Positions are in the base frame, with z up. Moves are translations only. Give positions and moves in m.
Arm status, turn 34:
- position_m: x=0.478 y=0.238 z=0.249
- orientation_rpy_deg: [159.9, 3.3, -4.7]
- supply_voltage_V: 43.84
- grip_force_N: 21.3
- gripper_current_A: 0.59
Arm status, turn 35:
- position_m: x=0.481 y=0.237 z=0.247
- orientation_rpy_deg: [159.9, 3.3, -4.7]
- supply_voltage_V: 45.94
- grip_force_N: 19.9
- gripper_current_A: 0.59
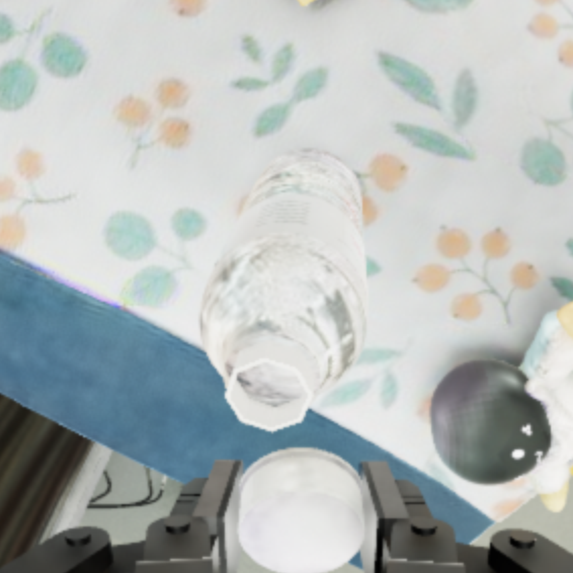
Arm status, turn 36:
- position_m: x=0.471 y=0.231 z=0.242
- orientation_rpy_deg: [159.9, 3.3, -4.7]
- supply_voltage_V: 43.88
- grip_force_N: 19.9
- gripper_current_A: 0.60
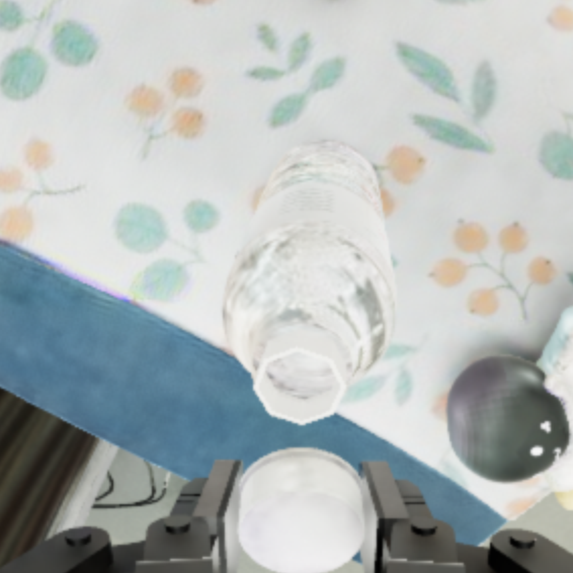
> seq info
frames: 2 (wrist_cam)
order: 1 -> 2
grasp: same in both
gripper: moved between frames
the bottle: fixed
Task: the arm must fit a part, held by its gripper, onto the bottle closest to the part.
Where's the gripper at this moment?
x=0.471 y=0.231 z=0.242
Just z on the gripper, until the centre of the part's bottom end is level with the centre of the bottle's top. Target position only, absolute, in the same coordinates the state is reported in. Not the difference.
x=0.471 y=0.231 z=0.211
